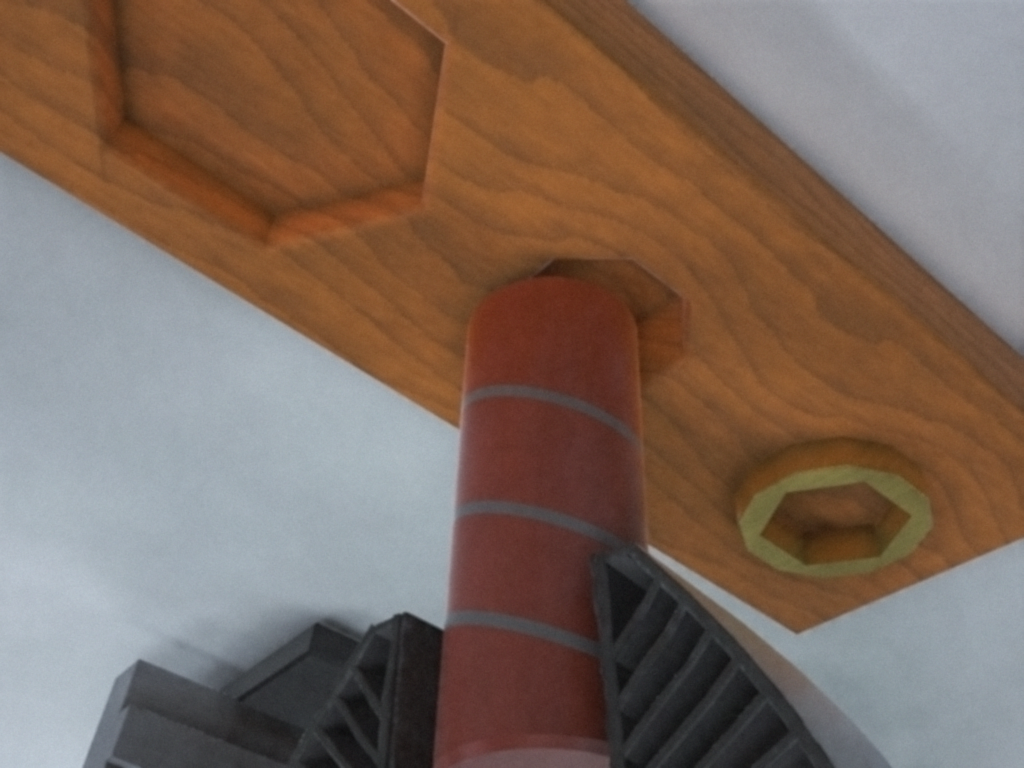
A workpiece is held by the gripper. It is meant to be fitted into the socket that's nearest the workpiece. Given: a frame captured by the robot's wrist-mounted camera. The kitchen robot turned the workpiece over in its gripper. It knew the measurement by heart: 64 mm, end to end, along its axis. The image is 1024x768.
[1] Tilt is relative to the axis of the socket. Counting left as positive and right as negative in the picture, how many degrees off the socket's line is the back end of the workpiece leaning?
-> -3°
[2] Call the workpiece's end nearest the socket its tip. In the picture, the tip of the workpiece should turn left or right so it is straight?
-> right
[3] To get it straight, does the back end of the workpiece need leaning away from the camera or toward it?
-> Toward the camera
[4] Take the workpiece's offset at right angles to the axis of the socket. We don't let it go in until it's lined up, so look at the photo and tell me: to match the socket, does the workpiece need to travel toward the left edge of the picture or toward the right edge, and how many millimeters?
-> Toward the right edge, 6.2 mm
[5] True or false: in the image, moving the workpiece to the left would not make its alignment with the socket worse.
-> False
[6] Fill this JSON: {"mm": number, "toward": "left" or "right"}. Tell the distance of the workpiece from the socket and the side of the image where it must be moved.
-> {"mm": 6.2, "toward": "right"}
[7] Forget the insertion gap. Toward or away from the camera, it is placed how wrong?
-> Too much toward the camera
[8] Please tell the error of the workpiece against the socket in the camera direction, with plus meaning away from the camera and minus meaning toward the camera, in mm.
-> -2.4 mm
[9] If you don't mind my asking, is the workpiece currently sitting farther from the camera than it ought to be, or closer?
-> closer
